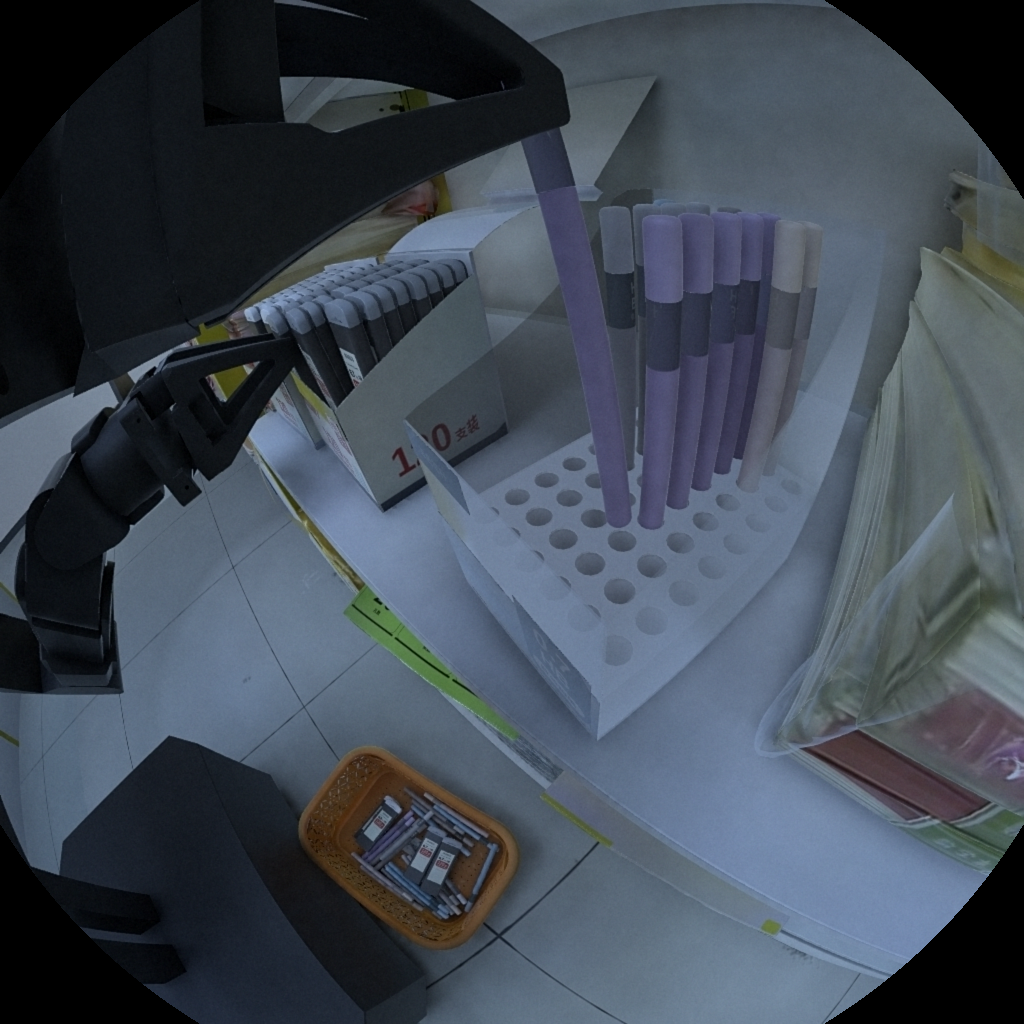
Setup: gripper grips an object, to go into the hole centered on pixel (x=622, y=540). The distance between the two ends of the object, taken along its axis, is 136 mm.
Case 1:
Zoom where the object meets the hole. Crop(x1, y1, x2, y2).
crop(570, 450, 700, 580)
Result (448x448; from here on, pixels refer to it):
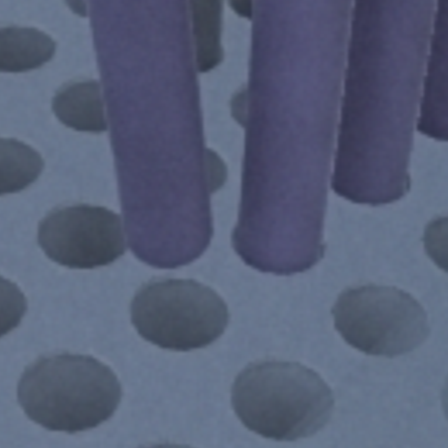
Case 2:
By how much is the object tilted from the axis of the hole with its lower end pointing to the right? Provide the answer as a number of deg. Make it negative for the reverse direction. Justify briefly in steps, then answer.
Lower end at x=170, y=242
20 mm back along its center line: x=148, y=75
If it were straight, that would be at x=174, y=82
The difference has a component of 26.1 px to the left
At about 11.6 px/mm, that's 26.1 / 11.6 = 2.2 mm
Its top leans asin(2.2 / 20) = 6° that way, so its lower end points to the right
Final answer: 6
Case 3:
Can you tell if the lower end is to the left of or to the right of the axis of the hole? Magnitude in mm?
Left, 1.2 mm
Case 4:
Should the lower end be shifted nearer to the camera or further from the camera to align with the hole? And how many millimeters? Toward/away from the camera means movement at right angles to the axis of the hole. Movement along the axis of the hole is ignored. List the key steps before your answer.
Lower end at x=170, y=242, hole at x=179, y=310
Gap along the axis ≈ 3.3 mm
Pushed straight in, it lands at x=169, y=266
Its miss has a component of 43.9 px further from the camera
Scale that way ≈ 7.92 px/mm
Offset = 43.9 / 7.92 = 5.5 mm
Final answer: Nearer, 5.5 mm
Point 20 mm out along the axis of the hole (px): x=187, y=156
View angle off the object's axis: 46°
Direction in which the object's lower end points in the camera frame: [0.26, 0.73, 0.64]
